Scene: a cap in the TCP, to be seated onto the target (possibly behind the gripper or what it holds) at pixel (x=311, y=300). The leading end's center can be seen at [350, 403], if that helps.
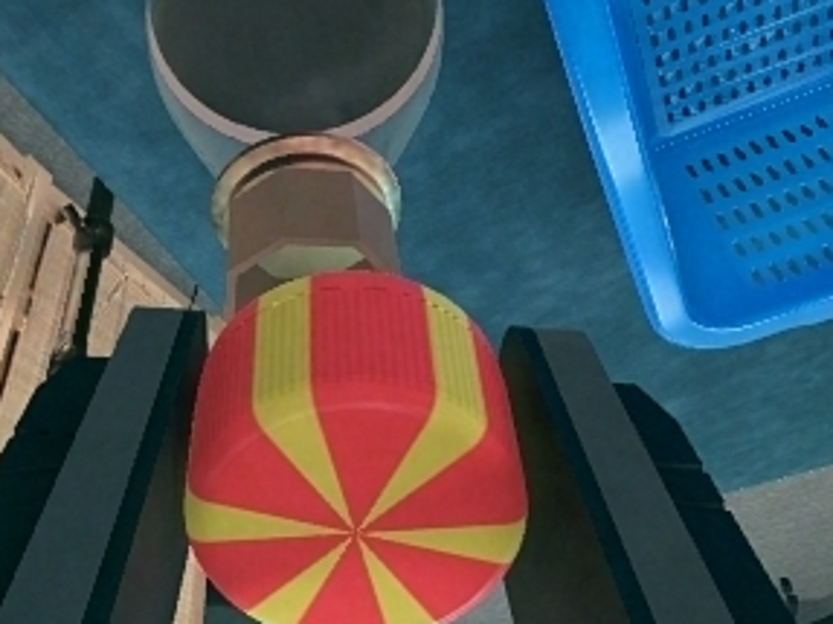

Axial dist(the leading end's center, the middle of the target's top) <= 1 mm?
no
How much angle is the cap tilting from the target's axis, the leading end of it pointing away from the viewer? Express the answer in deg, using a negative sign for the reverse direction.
20
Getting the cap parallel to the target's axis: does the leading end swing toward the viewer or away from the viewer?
toward
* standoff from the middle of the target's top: 26.2 mm
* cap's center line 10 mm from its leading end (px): [353, 468]
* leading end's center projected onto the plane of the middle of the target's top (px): [333, 233]
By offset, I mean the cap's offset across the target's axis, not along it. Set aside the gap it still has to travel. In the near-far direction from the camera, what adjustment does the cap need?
Move it farther from the camera.
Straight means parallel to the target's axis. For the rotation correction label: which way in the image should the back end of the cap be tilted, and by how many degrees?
Right, 2°
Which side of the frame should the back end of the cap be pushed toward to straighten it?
Right
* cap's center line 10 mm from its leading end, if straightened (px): [358, 491]
